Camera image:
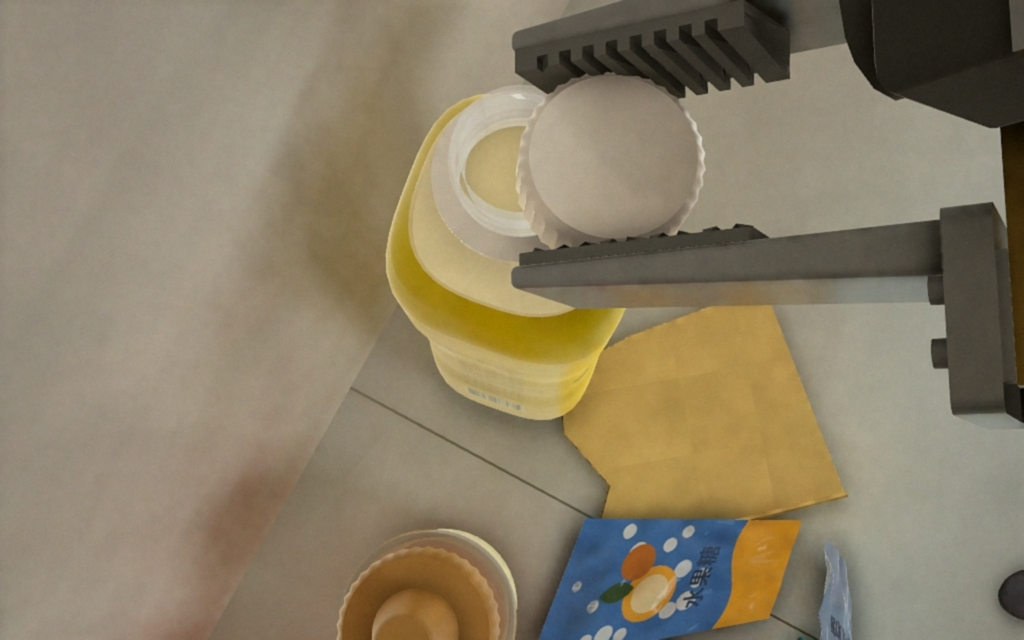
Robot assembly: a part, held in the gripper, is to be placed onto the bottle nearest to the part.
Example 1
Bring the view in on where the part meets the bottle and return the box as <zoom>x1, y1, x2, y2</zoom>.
<zoom>290, 0, 830, 540</zoom>
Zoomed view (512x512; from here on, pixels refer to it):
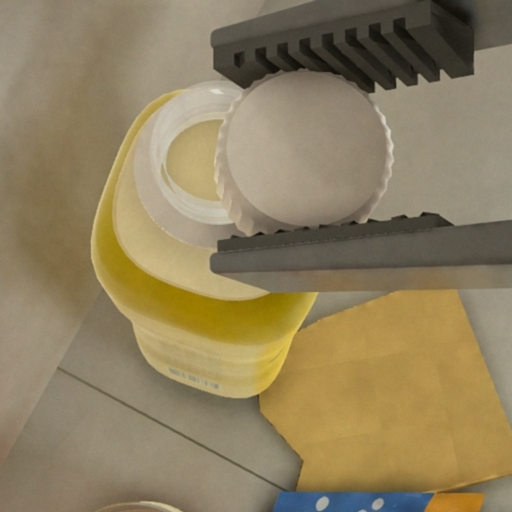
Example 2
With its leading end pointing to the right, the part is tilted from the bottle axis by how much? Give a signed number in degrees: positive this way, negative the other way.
-2
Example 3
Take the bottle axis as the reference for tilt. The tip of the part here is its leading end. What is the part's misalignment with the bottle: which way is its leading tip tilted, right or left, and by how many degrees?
Left, 2 degrees
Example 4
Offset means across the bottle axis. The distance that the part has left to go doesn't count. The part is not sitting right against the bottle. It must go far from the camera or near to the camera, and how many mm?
Far from the camera, by 6 mm.
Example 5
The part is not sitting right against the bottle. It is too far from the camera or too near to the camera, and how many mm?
Too near to the camera, by 6 mm.
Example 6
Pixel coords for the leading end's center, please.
(296,173)
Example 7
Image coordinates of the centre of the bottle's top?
(218,143)
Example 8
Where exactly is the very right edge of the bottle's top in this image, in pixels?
(285,150)
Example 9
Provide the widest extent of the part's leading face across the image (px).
167 px
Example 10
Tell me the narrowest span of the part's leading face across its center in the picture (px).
159 px
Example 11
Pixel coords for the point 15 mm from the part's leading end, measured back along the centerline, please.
(306,148)
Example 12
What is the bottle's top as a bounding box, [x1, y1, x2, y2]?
[151, 80, 285, 208]
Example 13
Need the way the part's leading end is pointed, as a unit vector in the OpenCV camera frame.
[-0.03, 0.16, 0.99]
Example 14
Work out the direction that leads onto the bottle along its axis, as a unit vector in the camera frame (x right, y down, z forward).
[0.01, 0.18, 0.98]
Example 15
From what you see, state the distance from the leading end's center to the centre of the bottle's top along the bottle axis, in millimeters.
4 mm
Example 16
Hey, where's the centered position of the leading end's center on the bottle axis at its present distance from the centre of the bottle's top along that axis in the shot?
(218,136)
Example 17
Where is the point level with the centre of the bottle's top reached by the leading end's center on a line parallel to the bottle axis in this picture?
(295,180)
